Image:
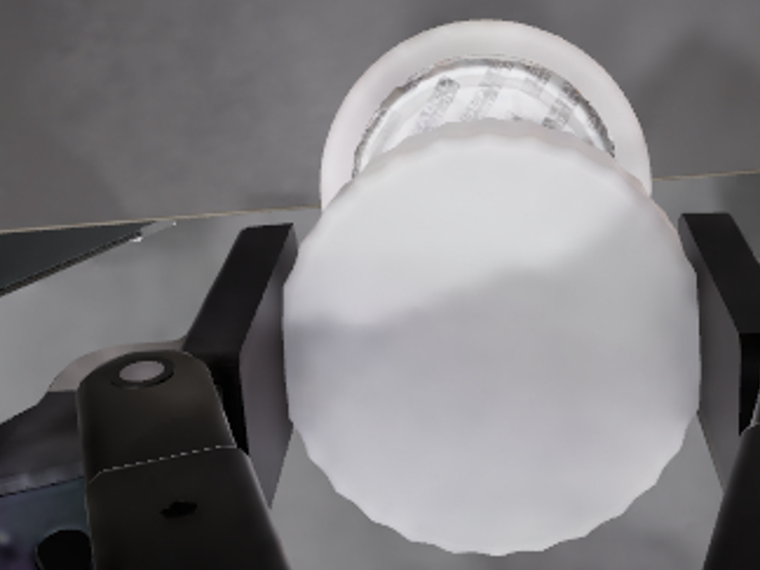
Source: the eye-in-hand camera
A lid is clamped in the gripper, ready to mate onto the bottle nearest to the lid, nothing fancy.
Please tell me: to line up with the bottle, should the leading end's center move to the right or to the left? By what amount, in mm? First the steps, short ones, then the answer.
Leading end at (493, 314), bottle at (486, 194)
Gap along the axis ≈ 23.4 mm
Pushed straight on, it lands at (492, 288)
Its miss has a component of 5.9 px to the right
Scale that way ≈ 6.75 px/mm
Offset = 5.9 / 6.75 = 0.9 mm
So: left, 0.9 mm
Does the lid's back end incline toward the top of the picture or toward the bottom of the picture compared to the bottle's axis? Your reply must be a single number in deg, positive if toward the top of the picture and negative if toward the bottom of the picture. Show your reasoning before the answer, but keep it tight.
Leading end at (493, 314)
10 mm back along its center line: (492, 331)
If it were straight, that would be at (494, 327)
The difference has a component of 4.0 px toward the bottom of the picture
At about 8.12 px/mm, that's 4.0 / 8.12 = 0.5 mm
Its back end leans asin(0.5 / 10) = 3° that way, so its leading end points toward the top of the picture
So: -3
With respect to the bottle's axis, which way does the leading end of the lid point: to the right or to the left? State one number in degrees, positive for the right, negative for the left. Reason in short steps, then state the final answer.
Leading end at (493, 314)
10 mm back along its center line: (492, 331)
If it were straight, that would be at (494, 327)
The difference has a component of 1.6 px to the left
At about 8.18 px/mm, that's 1.6 / 8.18 = 0.2 mm
Its back end leans asin(0.2 / 10) = 1° that way, so its leading end points to the right
So: 1
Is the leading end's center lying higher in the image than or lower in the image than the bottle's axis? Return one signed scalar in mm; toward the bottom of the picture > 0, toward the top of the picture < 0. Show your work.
Leading end at (493, 314), bottle at (486, 194)
Gap along the axis ≈ 23.4 mm
Pushed straight on, it lands at (492, 288)
Its miss has a component of 93.3 px toward the bottom of the picture
Scale that way ≈ 6.72 px/mm
Offset = 93.3 / 6.72 = 13.9 mm
So: 13.9
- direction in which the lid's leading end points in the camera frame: [0.00, -0.10, 1.00]
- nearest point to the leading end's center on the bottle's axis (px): (487, 207)
